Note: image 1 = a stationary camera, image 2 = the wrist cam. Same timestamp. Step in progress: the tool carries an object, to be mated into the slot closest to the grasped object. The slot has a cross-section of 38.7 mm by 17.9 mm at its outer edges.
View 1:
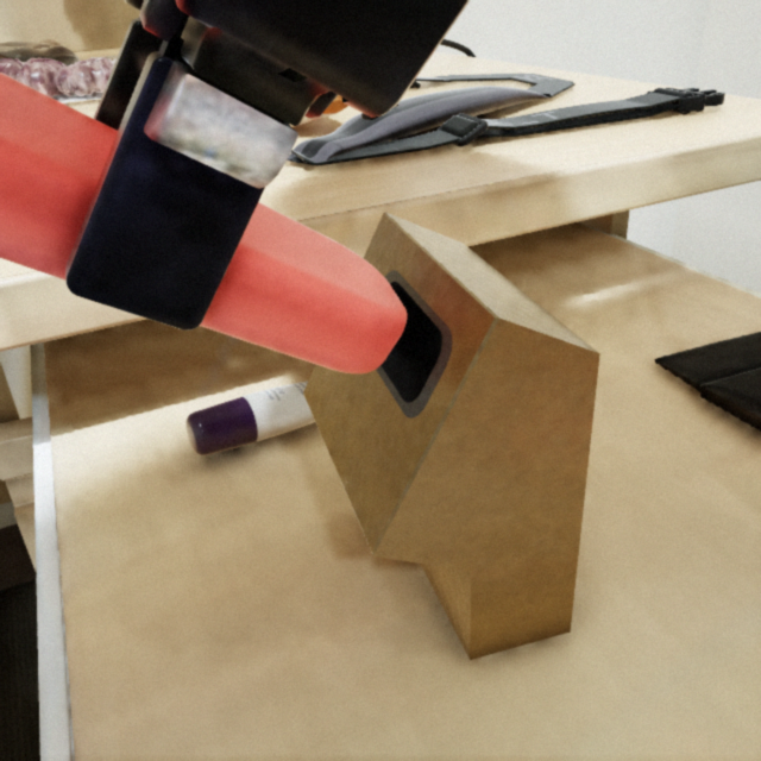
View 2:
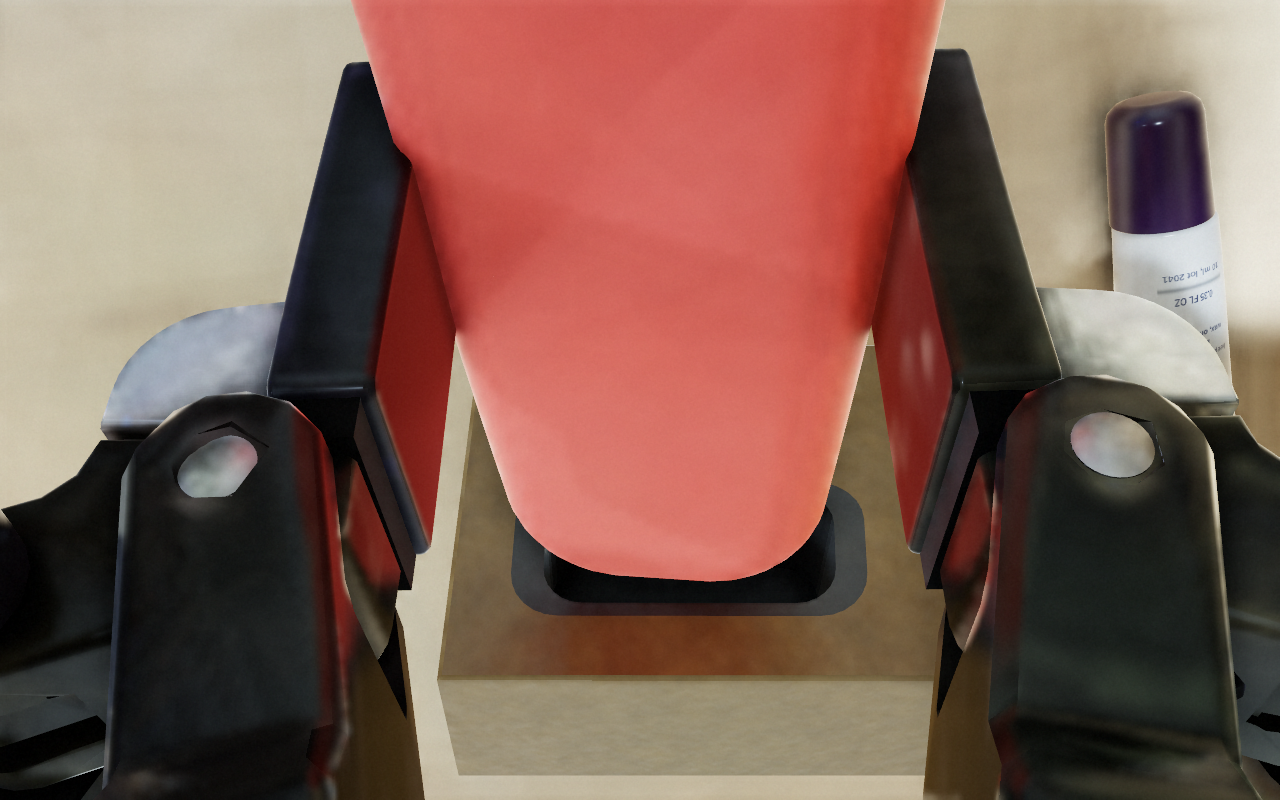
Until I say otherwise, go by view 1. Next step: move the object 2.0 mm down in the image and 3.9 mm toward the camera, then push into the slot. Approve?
No. That move goes the wrong way. Swing the object's tail end 4 degrees down in the image and 5 degrees away from the camera, pivoting on its leading end. Turn it 6 degrees counterclockwise, as seen from its tail end. Move the object 2.0 mm down in the image and 3.9 mm away from the camera. Then guide it straight in.
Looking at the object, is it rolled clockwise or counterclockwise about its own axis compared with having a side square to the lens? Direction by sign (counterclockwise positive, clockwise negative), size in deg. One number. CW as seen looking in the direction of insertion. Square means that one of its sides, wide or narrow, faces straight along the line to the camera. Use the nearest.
-20
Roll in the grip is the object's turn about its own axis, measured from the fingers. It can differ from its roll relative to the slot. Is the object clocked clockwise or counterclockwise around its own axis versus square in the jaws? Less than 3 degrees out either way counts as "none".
clockwise
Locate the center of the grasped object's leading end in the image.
[384, 323]
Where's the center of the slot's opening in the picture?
[399, 337]
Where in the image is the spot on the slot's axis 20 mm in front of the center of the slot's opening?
[322, 312]
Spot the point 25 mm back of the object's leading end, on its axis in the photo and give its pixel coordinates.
[287, 281]
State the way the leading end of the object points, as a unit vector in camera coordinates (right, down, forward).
[0.80, 0.30, 0.52]
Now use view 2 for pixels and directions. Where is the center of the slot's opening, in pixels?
[691, 545]
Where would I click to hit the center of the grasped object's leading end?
[669, 533]
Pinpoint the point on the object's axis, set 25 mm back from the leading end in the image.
[665, 415]
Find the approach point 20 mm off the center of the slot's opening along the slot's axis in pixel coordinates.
[699, 446]
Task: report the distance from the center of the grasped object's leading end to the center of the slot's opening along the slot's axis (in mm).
6.7 mm
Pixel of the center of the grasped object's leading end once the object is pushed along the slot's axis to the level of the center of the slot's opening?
[668, 564]
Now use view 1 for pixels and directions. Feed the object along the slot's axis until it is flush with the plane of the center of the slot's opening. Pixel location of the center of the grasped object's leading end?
[410, 331]
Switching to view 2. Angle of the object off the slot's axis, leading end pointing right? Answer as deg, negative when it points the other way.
+3
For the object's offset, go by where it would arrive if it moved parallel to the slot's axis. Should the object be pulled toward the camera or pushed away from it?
pushed
